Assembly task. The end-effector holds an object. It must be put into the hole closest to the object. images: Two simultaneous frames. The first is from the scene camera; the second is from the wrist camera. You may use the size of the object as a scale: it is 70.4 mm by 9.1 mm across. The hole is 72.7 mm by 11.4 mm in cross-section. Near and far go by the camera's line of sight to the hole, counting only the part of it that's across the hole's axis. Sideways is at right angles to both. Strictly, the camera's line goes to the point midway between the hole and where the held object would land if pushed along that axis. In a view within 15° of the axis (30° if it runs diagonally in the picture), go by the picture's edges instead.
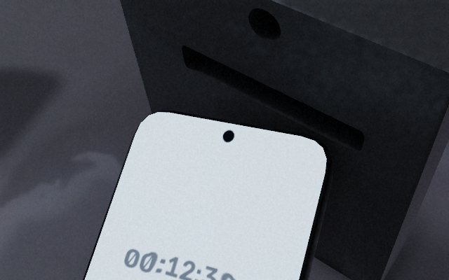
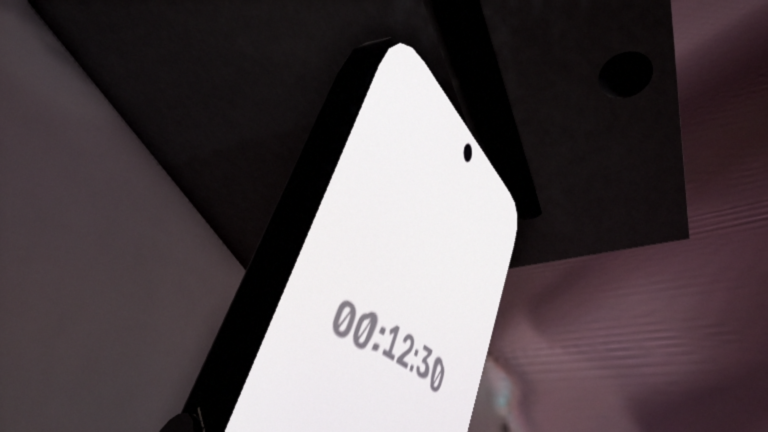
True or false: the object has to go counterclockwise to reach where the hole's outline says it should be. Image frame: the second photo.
False.
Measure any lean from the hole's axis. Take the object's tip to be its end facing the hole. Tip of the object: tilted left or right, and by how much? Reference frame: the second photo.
Right by 12°
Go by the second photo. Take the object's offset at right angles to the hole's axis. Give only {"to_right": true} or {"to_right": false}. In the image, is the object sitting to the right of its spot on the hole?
{"to_right": false}
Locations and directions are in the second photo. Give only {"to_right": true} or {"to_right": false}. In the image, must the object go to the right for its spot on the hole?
{"to_right": true}
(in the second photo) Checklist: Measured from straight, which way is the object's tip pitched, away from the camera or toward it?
The tip is pitched 23° toward the camera.
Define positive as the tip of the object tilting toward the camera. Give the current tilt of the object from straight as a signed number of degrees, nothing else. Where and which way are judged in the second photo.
23
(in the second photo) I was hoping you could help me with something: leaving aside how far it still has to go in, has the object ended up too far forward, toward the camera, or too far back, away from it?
forward
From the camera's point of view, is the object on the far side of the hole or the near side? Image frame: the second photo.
The near side
